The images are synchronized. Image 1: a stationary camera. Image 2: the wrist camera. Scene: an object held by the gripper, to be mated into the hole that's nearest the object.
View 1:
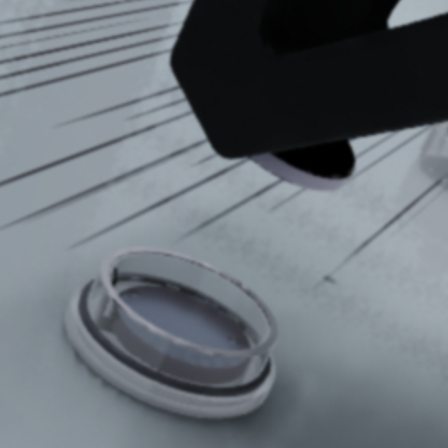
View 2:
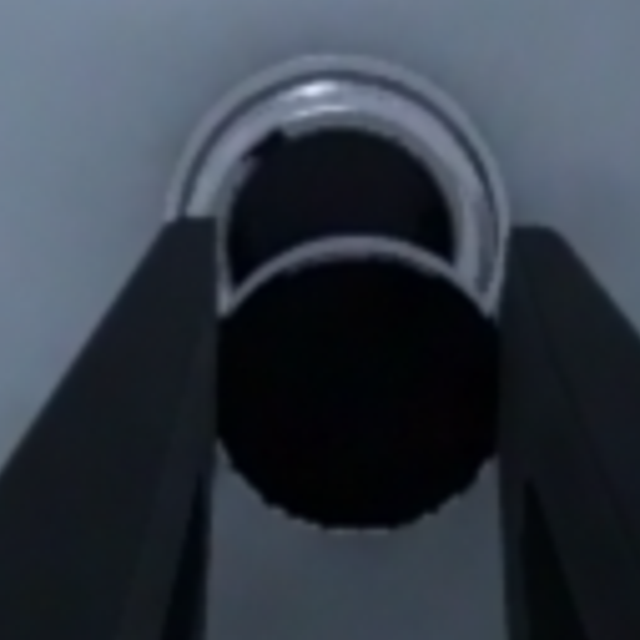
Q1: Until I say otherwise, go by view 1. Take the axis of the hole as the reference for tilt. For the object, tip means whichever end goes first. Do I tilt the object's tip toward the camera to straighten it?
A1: Yes.
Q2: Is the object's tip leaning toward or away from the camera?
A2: It's leaning away from the camera.
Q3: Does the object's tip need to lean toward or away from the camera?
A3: It needs to lean toward the camera.
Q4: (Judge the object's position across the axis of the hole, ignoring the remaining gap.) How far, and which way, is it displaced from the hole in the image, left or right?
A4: 1.9 mm right
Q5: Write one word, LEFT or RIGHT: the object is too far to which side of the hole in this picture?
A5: RIGHT
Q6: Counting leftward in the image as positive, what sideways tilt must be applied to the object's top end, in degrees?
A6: 9.4°
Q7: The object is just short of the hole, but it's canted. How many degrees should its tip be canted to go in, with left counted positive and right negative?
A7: -9.4°
